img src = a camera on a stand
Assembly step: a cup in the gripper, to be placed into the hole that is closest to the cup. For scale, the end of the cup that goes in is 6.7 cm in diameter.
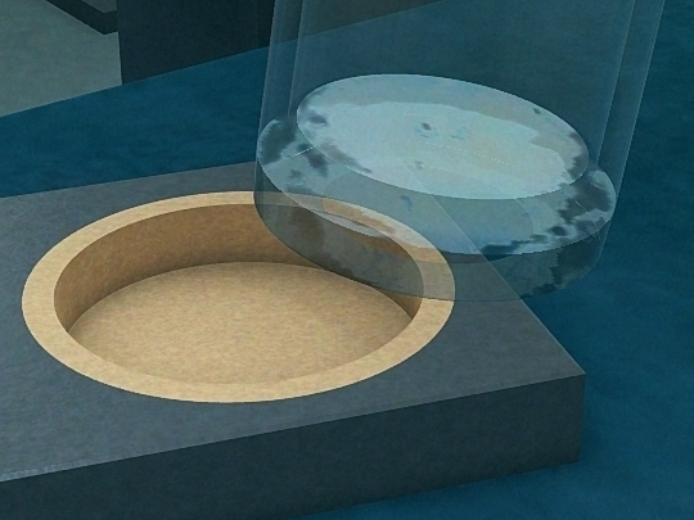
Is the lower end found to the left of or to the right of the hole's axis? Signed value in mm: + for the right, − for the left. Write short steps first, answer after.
Lower end at (427, 215), hole at (238, 285)
Gap along the axis ≈ 7.0 mm
Pushed straight in, it lands at (426, 248)
Its miss has a component of 188.0 px to the right
Scale that way ≈ 5.35 px/mm
Offset = 188.0 / 5.35 = 35.1 mm
Final answer: 35.1
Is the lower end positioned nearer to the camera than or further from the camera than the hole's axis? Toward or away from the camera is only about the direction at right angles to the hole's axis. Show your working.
Lower end at (427, 215), hole at (238, 285)
Gap along the axis ≈ 7.0 mm
Pushed straight in, it lands at (426, 248)
Its miss has a component of 36.1 px further from the camera
Scale that way ≈ 2.54 px/mm
Offset = 36.1 / 2.54 = 14.2 mm
Final answer: Further
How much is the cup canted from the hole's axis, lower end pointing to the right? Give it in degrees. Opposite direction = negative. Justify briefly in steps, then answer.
Lower end at (427, 215)
30 mm back along its center line: (454, 67)
If it were straight, that would be at (430, 66)
The difference has a component of 23.2 px to the right
At about 5.57 px/mm, that's 23.2 / 5.57 = 4.2 mm
Its tail end leans asin(4.2 / 30) = 8° that way, so its lower end points to the left
Final answer: -8
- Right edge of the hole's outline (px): (423, 284)
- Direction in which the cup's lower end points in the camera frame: [-0.12, 0.86, 0.49]
